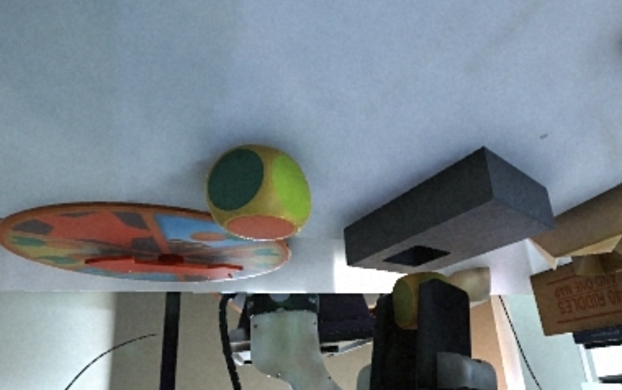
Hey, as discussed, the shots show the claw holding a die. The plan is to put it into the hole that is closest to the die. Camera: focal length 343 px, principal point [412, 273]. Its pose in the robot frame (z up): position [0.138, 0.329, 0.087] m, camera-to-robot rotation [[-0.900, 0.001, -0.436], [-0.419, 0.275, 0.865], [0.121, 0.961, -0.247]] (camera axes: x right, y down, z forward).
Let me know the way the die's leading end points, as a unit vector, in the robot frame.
[-0.01, 0.01, -1.00]
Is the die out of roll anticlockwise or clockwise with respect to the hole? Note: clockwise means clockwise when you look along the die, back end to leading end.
anticlockwise
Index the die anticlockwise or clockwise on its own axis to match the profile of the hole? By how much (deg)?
clockwise, 15°
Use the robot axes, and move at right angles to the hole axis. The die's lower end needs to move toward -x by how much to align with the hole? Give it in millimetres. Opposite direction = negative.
0.0
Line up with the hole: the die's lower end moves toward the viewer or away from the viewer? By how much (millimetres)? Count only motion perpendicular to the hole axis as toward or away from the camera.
Unclear from this view: somewhere between 2.0 mm toward and 8.0 mm away. I'd look again from closer, or from another side.
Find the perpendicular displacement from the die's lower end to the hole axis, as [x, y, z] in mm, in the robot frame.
[0.0, 0.2, 0.0]
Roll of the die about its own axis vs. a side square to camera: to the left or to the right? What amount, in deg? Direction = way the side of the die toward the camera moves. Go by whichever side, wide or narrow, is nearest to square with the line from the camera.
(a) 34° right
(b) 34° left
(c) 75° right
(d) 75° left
a
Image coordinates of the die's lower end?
[419, 278]
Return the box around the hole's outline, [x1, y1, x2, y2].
[380, 244, 452, 266]
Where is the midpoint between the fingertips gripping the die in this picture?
[420, 294]
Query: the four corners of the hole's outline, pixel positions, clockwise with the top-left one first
[380, 261], [417, 244], [452, 252], [415, 266]
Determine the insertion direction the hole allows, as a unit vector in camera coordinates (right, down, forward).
[-0.12, -0.96, 0.25]
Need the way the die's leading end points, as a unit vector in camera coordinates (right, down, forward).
[-0.12, -0.96, 0.26]
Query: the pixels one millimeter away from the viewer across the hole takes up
0.7
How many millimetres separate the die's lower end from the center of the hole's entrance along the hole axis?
9.0 mm
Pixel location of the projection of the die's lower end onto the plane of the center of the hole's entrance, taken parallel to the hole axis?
[416, 256]
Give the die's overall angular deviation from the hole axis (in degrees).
1°
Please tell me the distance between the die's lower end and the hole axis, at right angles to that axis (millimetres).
0.3 mm
